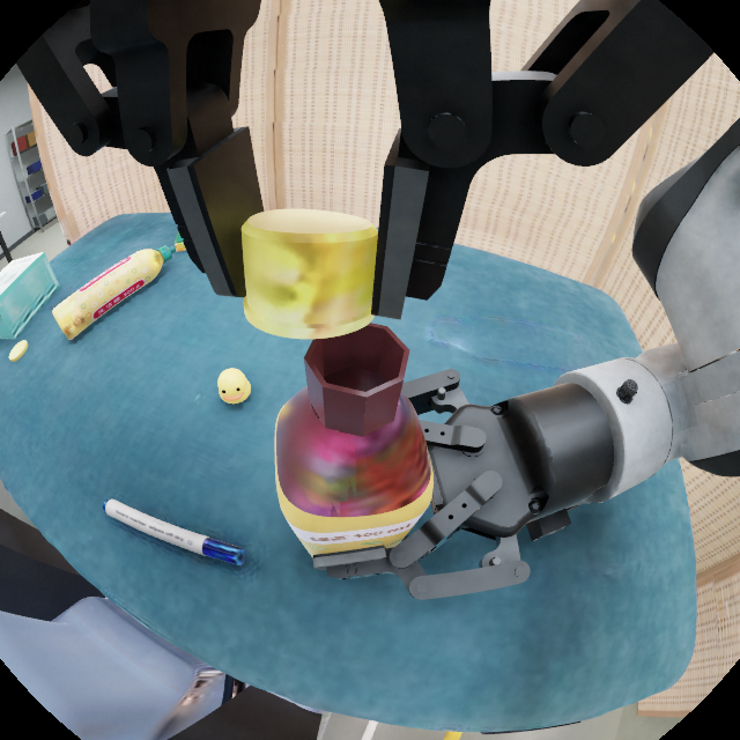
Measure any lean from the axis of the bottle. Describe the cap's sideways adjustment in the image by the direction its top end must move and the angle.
Left, 3°

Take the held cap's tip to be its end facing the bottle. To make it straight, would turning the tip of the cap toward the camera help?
No

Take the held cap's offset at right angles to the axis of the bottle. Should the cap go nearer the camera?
Yes

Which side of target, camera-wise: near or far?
Far.

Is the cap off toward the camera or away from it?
away

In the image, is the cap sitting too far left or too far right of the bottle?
Left
